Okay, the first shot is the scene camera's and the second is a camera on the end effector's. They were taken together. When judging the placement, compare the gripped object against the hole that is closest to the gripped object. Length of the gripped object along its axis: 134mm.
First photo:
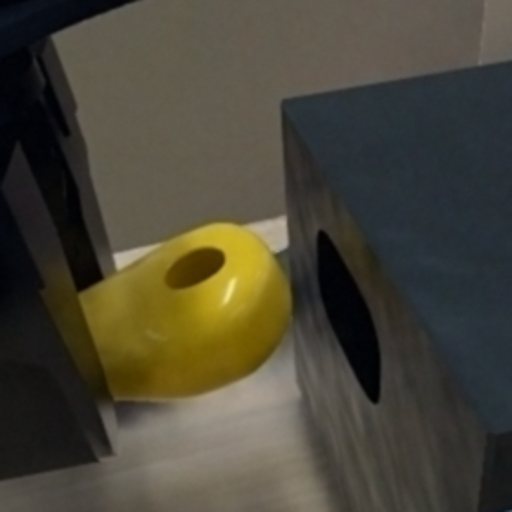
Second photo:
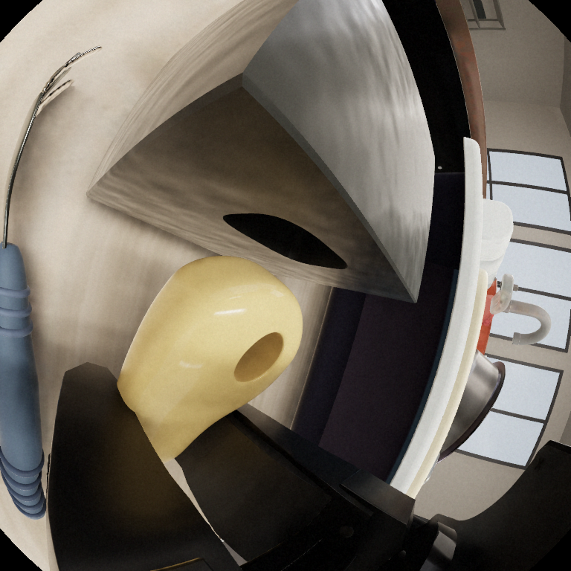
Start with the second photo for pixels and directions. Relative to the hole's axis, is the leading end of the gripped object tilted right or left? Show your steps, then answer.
Leading end at (272, 273)
30 mm back along its center line: (177, 403)
If it were straight, that would be at (225, 437)
The difference has a component of 56.4 px left
At about 5.47 px/mm, that's 56.4 / 5.47 = 10.3 mm
Its tail end leans asin(10.3 / 30) = 20° that way, so its leading end points right
Final answer: right
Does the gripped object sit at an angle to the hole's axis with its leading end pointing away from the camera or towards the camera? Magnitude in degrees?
towards, 6°
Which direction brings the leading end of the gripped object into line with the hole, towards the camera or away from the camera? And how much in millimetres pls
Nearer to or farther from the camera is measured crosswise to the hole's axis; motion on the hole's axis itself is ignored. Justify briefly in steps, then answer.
The second photo: leading end at (272, 273), hole at (291, 245)
The first photo: leading end at (283, 274), hole at (345, 313)
Let g be the gap along the axis, d the offset away from the second photo's camera, and s the offset to the right in the second photo
s ≈ -1.8 mm
In the second photo it looks 5.3 mm out along the axis: 0.97 g + 0.24 d = 5.3
In the first photo it looks -7.7 mm across the axis (down is positive): 0.99 d - 0.14 s = -7.7
Solving: g = 7.5 mm, d = -8.0 mm
Final answer: away, 8.0 mm
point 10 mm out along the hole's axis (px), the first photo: (281, 327)
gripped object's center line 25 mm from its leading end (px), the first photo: (135, 333)
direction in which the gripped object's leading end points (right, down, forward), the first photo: [0.92, -0.37, -0.13]
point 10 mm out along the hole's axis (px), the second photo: (276, 294)
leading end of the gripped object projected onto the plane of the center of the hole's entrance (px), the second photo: (285, 231)
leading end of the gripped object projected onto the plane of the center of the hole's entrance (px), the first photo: (330, 264)
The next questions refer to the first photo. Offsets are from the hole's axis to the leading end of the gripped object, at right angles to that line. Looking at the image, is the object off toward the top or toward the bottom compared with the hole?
It's off toward the top of the image.
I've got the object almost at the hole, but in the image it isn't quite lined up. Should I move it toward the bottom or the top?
bottom
